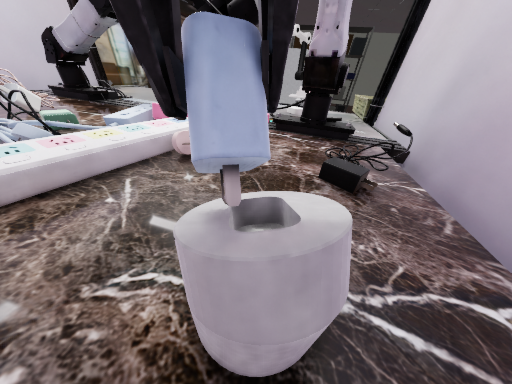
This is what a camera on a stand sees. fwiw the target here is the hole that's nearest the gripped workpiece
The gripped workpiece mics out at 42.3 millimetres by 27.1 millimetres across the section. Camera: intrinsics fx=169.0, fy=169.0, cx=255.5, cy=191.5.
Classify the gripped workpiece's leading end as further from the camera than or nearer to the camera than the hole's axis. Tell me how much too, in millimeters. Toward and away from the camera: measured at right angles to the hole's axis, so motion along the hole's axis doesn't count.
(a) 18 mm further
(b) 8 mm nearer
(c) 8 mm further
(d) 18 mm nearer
b
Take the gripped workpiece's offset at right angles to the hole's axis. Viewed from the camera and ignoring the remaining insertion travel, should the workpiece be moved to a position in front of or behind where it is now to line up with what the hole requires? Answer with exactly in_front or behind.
behind
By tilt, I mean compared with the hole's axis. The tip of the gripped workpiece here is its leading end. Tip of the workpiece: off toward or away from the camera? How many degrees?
Toward, 12°
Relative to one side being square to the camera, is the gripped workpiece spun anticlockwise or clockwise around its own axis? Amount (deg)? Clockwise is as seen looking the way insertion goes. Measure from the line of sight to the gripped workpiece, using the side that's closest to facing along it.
8° anticlockwise
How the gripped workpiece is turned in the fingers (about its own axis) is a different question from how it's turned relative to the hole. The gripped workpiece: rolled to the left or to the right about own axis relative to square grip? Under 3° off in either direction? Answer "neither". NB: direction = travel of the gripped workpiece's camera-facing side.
right
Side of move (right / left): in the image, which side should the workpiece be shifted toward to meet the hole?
Right
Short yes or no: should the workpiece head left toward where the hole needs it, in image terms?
No
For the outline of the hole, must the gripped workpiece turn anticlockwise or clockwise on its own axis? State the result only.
clockwise
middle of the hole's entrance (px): (260,209)
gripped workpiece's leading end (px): (231,205)
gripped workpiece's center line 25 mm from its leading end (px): (226,145)
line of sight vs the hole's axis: 71°
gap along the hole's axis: 6 mm
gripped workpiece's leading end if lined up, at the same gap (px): (259,197)
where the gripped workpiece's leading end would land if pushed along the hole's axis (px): (233,218)
